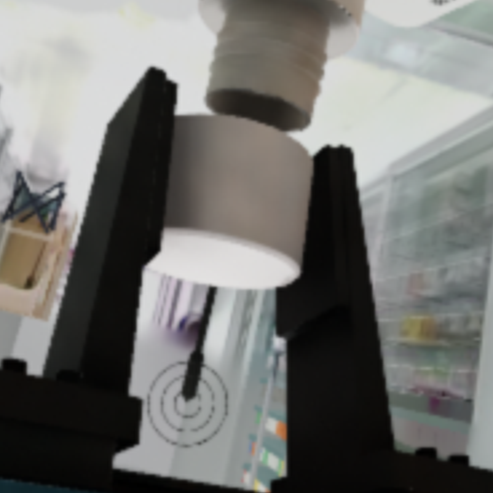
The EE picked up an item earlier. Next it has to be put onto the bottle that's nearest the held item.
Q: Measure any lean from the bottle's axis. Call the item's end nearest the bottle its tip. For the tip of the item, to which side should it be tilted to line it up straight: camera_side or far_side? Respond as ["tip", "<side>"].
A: ["tip", "camera_side"]
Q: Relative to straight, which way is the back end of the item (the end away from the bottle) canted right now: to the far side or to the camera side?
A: Camera side
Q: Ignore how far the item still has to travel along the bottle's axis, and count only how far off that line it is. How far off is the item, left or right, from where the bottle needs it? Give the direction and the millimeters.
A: 4.7 mm left
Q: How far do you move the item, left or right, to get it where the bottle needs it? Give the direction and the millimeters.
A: 4.7 mm right
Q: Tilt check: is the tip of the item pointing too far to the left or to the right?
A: left
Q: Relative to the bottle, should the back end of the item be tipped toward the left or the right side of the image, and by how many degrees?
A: Toward the left side, 3.3 degrees
